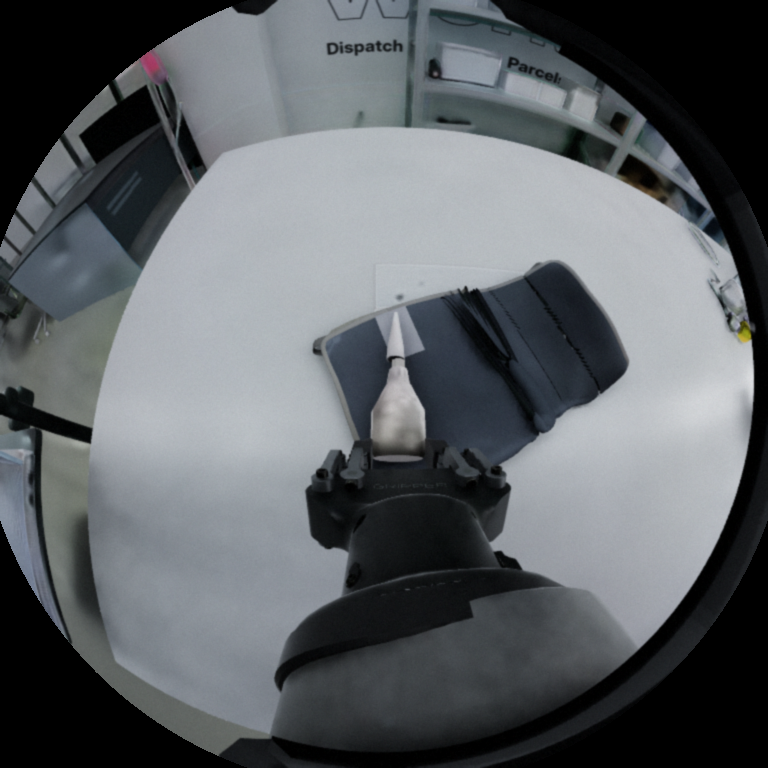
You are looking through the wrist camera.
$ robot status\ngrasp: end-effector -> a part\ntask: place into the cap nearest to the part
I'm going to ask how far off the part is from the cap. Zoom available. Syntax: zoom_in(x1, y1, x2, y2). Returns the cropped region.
zoom_in(330, 320, 430, 420)
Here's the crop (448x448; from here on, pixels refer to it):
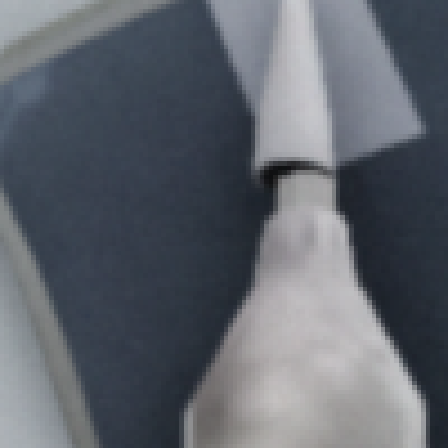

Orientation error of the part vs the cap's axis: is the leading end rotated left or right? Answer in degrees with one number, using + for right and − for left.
-1

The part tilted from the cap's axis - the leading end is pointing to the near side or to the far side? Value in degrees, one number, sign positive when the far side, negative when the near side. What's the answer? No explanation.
+1
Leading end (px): [305, 184]
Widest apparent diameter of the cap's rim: 68 px
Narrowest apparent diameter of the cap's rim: 31 px
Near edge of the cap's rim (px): [293, 161]
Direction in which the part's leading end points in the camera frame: [0.02, -0.92, 0.39]
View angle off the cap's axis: 63°
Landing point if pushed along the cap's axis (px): [305, 181]
